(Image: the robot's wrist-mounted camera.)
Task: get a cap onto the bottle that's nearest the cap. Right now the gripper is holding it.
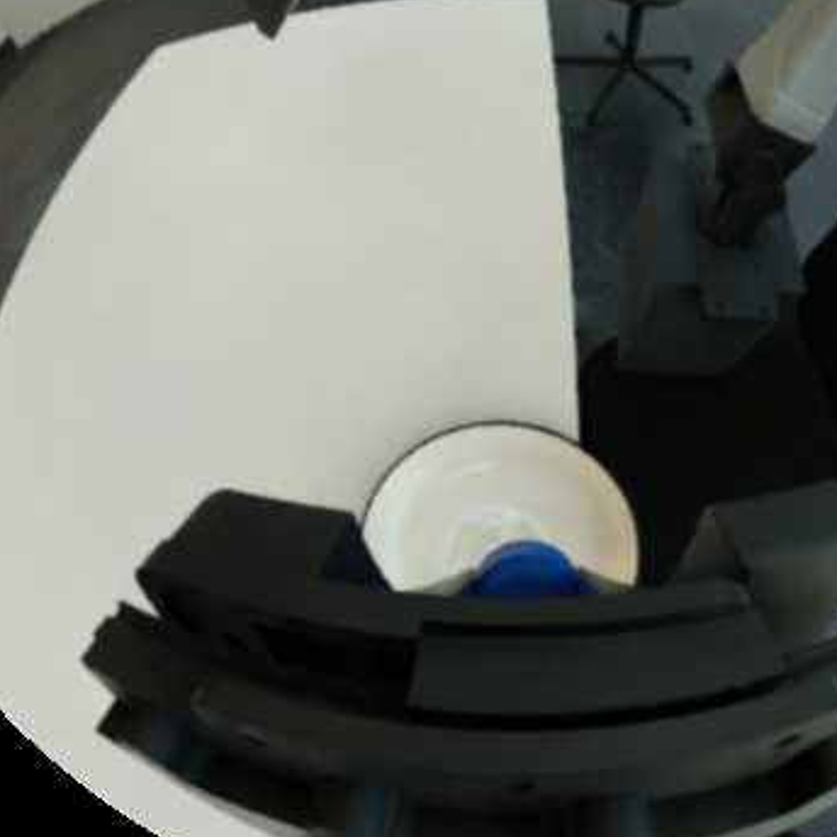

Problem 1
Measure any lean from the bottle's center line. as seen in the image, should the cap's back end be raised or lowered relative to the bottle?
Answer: it should be raised.
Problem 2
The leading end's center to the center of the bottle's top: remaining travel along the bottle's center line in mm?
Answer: Can't tell exactly from nearly end-on: roughly 22 to 43 mm. A side view would settle it.
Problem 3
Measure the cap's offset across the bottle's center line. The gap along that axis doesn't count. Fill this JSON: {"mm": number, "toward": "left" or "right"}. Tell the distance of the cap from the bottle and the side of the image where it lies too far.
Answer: {"mm": 17.1, "toward": "right"}
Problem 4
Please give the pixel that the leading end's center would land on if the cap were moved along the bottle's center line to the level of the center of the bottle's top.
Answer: (526,573)
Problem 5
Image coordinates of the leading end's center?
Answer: (525,584)
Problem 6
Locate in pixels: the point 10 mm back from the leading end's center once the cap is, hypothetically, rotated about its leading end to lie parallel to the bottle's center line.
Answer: (525,588)
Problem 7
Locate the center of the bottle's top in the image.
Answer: (481,575)
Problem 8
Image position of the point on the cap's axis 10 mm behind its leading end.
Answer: (526,595)
